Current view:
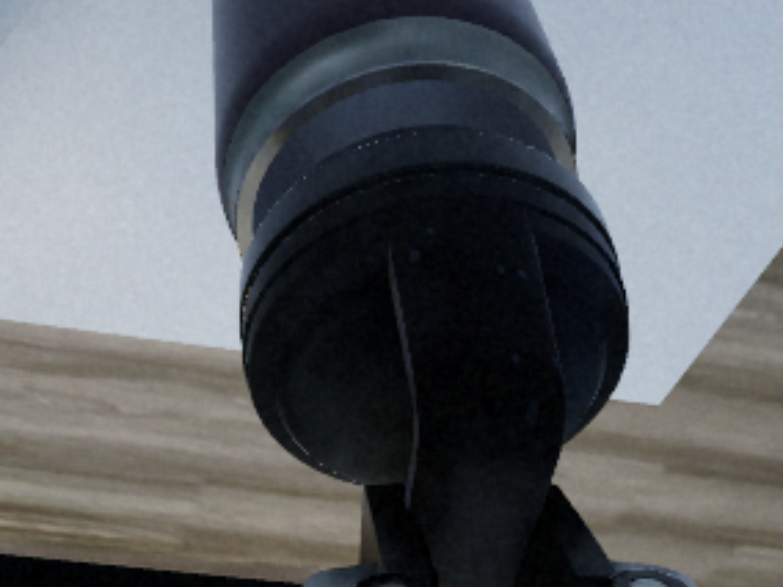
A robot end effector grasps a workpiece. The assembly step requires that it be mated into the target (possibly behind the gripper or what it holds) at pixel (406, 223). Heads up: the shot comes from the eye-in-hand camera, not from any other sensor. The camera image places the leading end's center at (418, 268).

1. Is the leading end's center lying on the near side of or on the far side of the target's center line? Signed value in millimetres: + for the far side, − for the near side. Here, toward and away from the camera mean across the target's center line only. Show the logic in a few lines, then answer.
Leading end at (418, 268), target at (406, 223)
Gap along the axis ≈ 17.1 mm
Pushed straight in, it lands at (408, 218)
Its miss has a component of 3.5 px to the near side
Scale that way ≈ 3.51 px/mm
Offset = 3.5 / 3.51 = 1.0 mm
=> -1.0
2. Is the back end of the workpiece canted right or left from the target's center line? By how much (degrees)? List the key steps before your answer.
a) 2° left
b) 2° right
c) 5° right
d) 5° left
Leading end at (418, 268)
50 mm back along its center line: (448, 446)
If it were straight, that would be at (456, 447)
The difference has a component of 7.7 px left
At about 5.5 px/mm, that's 7.7 / 5.5 = 1.4 mm
Its back end leans asin(1.4 / 50) = 2° that way, so its leading end points right
=> a
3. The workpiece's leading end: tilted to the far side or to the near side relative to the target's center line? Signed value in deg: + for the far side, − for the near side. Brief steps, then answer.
If it were straight, the workpiece would be seen about 42° from end-on
It's seen about 41° from end-on
Its back end leans 42 - 41 = 1° to the near side, so its leading end points to the far side
=> 1
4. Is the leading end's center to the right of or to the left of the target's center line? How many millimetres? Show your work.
Leading end at (418, 268), target at (406, 223)
Gap along the axis ≈ 17.1 mm
Pushed straight in, it lands at (408, 218)
Its miss has a component of 3.0 px right
Scale that way ≈ 4.46 px/mm
Offset = 3.0 / 4.46 = 0.7 mm
=> 0.7 mm right
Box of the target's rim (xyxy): [252, 80, 560, 334]
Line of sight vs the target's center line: 39°
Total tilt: 2°
